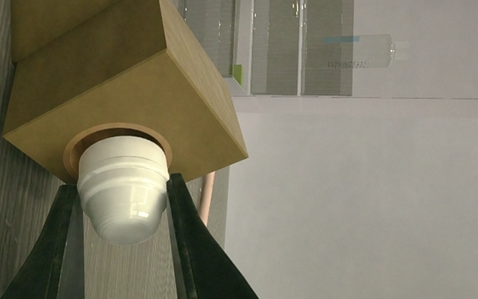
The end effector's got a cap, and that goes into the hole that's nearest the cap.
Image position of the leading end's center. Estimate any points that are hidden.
[122, 163]
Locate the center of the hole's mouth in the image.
[117, 160]
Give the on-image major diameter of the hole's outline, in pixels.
95 px
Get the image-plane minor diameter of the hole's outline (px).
60 px
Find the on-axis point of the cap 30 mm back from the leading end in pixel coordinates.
[126, 234]
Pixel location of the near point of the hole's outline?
[116, 127]
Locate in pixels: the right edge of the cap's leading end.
[165, 161]
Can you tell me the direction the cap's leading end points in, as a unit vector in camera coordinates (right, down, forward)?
[-0.06, -0.73, 0.69]
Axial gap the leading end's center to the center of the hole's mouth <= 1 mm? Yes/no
Yes
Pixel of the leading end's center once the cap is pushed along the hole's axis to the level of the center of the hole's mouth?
[122, 162]
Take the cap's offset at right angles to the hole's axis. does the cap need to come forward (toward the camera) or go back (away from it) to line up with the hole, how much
forward, 2 mm
